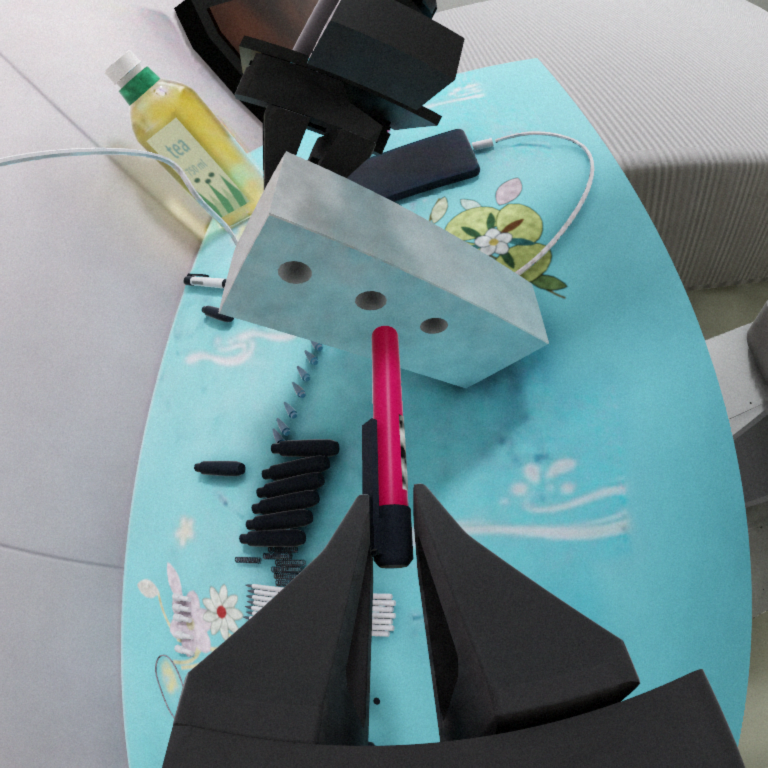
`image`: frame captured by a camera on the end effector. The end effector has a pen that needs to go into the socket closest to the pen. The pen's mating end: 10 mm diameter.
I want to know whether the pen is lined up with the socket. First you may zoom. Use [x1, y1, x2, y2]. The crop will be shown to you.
[300, 260, 520, 480]
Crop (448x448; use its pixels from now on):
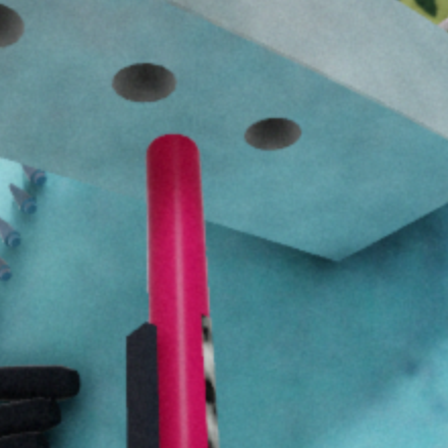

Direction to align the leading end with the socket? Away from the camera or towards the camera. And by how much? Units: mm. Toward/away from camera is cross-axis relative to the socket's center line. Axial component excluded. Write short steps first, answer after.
Leading end at [172, 150], socket at [144, 83]
Gap along the axis ≈ 17.4 mm
Pushed straight in, it lands at [169, 76]
Its miss has a component of 6.0 px towards the camera
Scale that way ≈ 3.11 px/mm
Offset = 6.0 / 3.11 = 1.9 mm
=> Away, 1.9 mm

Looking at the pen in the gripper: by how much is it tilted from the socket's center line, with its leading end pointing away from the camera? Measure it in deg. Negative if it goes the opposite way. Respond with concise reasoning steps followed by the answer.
If it were straight, the pen would be seen about 57° from end-on
It's seen about 49° from end-on
Its rear end leans 57 - 49 = 8° towards the camera, so its leading end points away from the camera
=> 8

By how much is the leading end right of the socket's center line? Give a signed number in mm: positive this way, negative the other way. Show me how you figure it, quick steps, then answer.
Leading end at [172, 150], socket at [144, 83]
Gap along the axis ≈ 17.4 mm
Pushed straight in, it lands at [169, 76]
Its miss has a component of 25.5 px right
Scale that way ≈ 5.05 px/mm
Offset = 25.5 / 5.05 = 5.0 mm
=> 5.0
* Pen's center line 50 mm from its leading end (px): [182, 400]
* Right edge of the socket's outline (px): [176, 82]
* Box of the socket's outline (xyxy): [112, 63, 176, 102]
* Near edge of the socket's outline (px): [143, 62]
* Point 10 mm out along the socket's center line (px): [145, 124]
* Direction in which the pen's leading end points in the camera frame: [-0.03, -0.83, 0.56]
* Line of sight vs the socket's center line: 52°
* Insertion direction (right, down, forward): [-0.03, -0.90, 0.44]
